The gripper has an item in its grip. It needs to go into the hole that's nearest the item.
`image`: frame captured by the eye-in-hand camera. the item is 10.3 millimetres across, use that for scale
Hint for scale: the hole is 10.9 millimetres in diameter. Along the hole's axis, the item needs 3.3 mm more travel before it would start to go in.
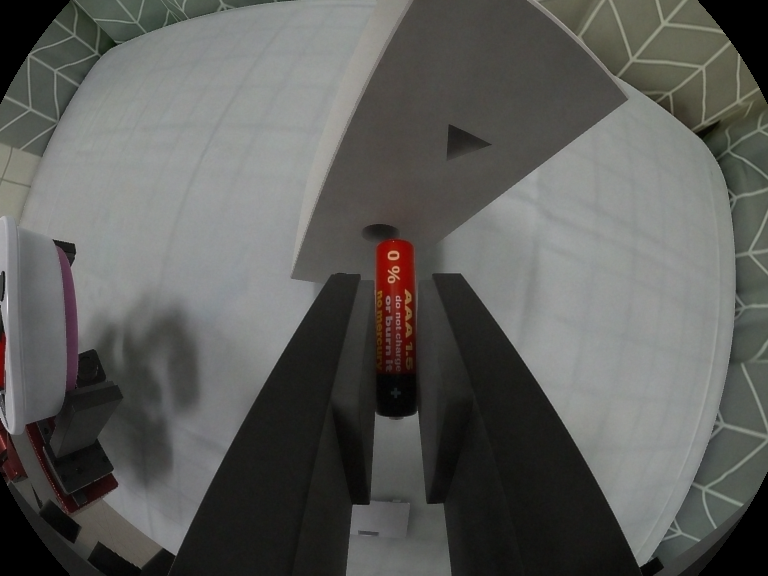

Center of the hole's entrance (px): [380, 234]
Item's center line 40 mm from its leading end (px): [396, 400]
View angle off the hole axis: 61°
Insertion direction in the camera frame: [0.03, -0.95, 0.32]
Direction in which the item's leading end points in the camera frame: [0.00, -0.96, 0.28]
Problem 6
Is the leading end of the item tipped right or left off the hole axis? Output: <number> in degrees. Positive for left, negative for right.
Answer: +1
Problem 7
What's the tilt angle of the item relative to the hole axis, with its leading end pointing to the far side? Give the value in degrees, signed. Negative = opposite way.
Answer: -2
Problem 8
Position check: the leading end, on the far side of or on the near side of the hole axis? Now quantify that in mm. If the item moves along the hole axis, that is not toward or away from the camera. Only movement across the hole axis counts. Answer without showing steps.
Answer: Near side, 0.1 mm
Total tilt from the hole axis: 3°
